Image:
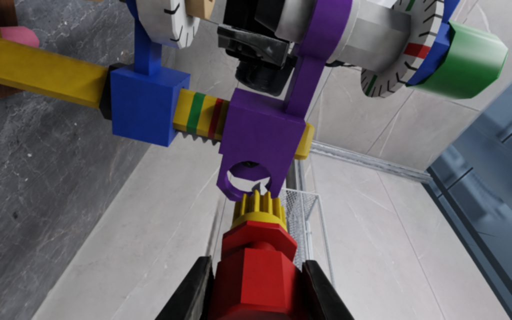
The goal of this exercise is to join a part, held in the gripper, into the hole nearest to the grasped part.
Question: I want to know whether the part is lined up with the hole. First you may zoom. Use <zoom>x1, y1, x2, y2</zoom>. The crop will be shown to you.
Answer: <zoom>200, 130, 310, 240</zoom>
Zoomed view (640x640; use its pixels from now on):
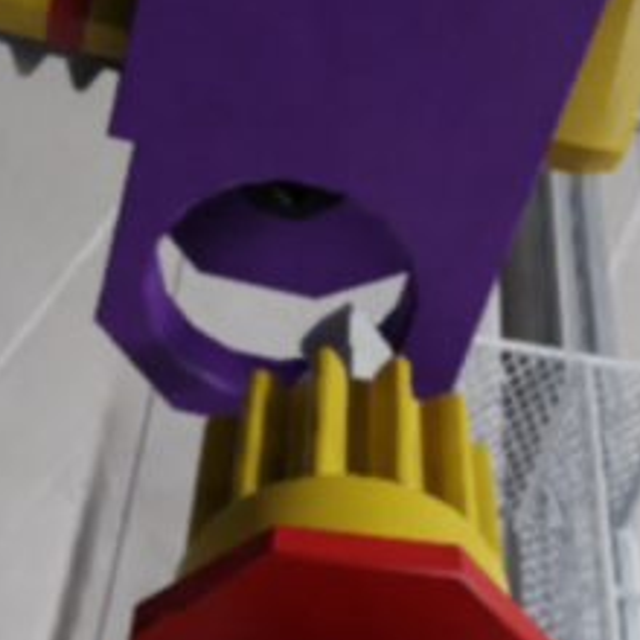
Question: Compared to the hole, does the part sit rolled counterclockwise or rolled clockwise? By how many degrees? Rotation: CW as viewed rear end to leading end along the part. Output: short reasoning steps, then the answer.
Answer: Across its leading end, its midline runs from [326, 336] to [366, 311]
Matched to the hole, that would run from [328, 338] to [365, 310]
So it's rolled about 6° clockwise
Answer: 6° clockwise
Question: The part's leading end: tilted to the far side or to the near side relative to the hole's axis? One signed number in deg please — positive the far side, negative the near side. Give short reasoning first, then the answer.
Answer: Leading end at [346, 324]
30 mm back along its center line: [342, 521]
If it were straight, that would be at [341, 527]
The difference has a component of 5.9 px to the near side
At about 8.43 px/mm, that's 5.9 / 8.43 = 0.7 mm
Its rear end leans asin(0.7 / 30) = 1° that way, so its leading end points to the far side
Answer: 1
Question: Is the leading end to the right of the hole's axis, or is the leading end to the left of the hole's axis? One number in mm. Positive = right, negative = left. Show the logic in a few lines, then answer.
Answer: Leading end at [346, 324], hole at [292, 167]
Gap along the axis ≈ 32.5 mm
Pushed straight in, it lands at [350, 170]
Its miss has a component of 58.2 px right
Scale that way ≈ 7.96 px/mm
Offset = 58.2 / 7.96 = 7.3 mm
Answer: 7.3
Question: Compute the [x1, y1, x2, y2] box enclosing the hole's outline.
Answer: [248, 128, 335, 204]
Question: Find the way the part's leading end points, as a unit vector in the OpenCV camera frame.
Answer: [0.03, -0.48, 0.87]
